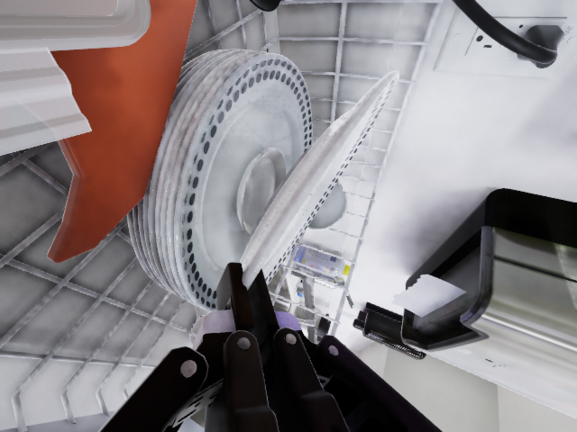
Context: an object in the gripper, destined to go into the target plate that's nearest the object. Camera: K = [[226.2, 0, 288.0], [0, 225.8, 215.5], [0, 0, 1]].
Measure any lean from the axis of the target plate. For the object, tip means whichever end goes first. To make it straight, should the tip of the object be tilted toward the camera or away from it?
The tip should be tilted 9° away from the camera.
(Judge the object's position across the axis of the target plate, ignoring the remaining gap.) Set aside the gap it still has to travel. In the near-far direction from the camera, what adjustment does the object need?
Move it farther from the camera.
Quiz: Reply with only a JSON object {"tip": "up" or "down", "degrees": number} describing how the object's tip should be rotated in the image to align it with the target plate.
{"tip": "down", "degrees": 17}
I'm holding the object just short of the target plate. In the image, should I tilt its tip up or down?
Down
